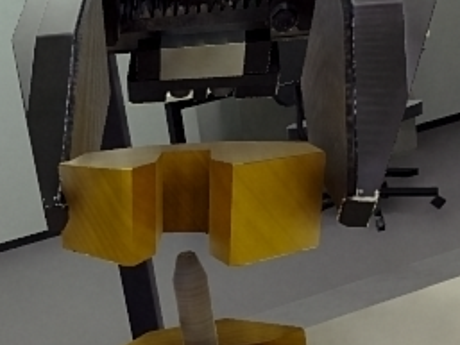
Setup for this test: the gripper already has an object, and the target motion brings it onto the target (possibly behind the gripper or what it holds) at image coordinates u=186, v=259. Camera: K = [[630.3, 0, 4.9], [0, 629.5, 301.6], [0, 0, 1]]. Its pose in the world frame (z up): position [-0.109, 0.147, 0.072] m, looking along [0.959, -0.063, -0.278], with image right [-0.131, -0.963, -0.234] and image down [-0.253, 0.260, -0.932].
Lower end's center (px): (184, 237)
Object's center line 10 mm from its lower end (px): (185, 172)
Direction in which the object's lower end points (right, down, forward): [0.07, 0.95, 0.30]
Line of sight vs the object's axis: 78 degrees
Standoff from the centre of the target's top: 3.6 mm
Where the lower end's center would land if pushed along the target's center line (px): (188, 258)
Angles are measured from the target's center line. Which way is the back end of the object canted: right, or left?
It's canted right.
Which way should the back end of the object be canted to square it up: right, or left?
It should be canted left.
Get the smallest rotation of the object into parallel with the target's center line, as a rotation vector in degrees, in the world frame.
[-9, 2, 0]
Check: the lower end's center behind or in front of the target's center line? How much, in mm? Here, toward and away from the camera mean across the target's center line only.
0.2 mm behind
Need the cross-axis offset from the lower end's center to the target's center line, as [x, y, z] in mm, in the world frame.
[-0.1, 0.3, 0.0]
